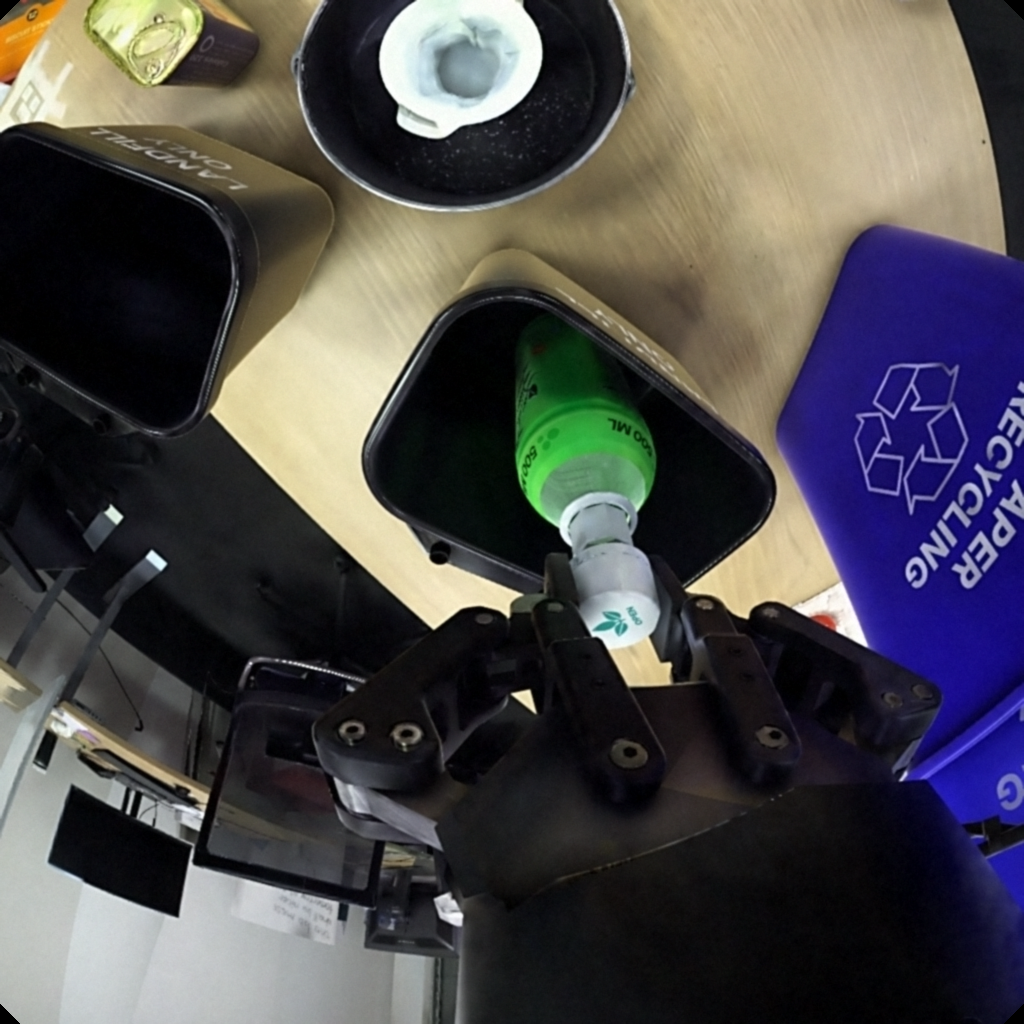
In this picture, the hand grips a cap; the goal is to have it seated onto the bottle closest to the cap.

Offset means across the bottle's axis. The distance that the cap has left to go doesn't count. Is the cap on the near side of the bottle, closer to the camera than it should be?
Yes

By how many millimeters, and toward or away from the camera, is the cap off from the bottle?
10.9 mm toward the camera.

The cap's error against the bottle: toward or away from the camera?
Toward
